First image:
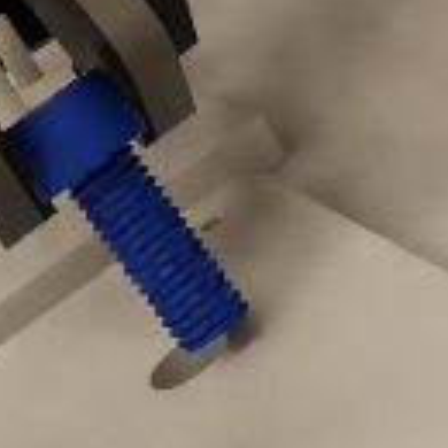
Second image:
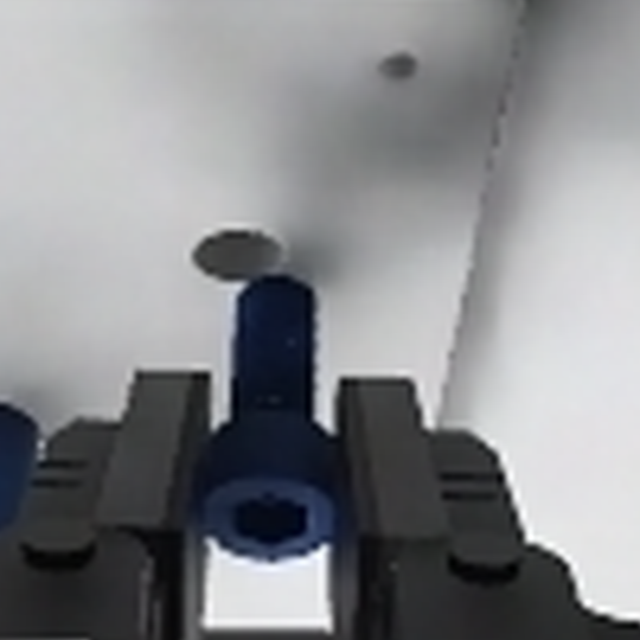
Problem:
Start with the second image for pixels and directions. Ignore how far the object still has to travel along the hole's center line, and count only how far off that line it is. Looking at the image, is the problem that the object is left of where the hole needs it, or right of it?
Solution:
It's right of it.
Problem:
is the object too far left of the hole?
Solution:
no
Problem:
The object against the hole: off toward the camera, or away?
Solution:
away
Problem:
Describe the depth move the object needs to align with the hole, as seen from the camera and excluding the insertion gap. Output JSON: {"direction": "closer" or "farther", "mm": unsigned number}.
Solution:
{"direction": "closer", "mm": 4.1}
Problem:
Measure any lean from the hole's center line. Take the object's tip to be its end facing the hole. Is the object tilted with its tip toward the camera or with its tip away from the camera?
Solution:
It's tilted 13° with its tip away from the camera.
